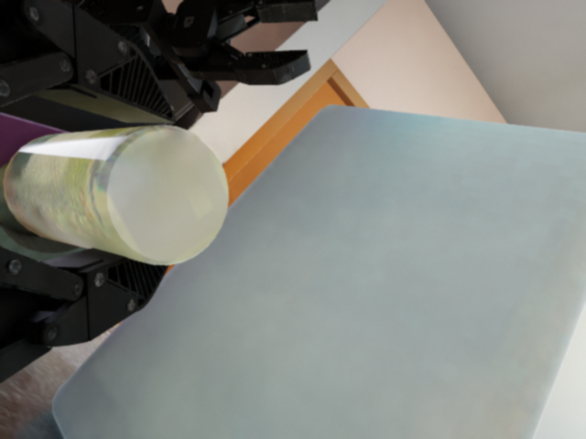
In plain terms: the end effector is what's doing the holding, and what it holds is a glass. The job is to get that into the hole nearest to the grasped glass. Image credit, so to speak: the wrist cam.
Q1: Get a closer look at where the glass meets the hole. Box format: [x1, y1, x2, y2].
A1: [0, 30, 360, 390]
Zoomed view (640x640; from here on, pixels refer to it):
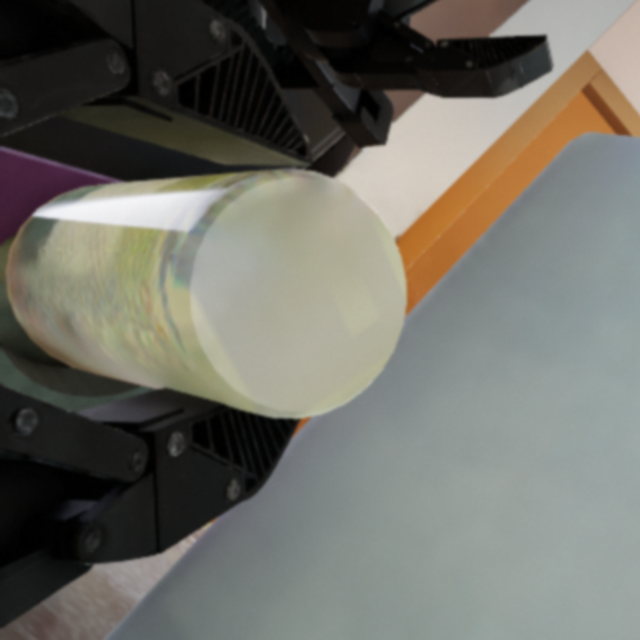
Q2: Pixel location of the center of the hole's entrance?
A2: (105, 314)
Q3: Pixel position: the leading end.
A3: (126, 281)
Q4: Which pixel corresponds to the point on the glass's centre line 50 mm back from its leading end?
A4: (178, 285)
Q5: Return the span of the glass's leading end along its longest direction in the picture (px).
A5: 218 px
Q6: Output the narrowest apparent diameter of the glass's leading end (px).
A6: 190 px
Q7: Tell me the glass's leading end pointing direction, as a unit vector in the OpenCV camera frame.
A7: [-0.73, -0.08, 0.67]
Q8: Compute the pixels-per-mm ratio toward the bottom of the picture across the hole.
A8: 2.5
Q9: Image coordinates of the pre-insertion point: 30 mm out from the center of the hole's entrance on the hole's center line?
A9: (130, 335)
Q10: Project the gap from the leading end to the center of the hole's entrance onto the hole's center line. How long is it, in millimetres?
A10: 29 mm
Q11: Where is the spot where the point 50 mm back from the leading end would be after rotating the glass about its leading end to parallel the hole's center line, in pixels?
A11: (177, 317)
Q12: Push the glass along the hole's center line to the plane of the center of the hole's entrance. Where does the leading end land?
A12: (102, 264)
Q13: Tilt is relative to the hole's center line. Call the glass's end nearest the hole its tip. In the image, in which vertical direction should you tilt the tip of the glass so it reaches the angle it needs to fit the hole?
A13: Up
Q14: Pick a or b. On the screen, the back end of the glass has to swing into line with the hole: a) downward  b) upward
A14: a
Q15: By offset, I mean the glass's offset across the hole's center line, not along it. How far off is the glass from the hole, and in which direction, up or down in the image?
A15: 20 mm up
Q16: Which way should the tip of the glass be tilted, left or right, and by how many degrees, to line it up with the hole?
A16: Right, 3 degrees
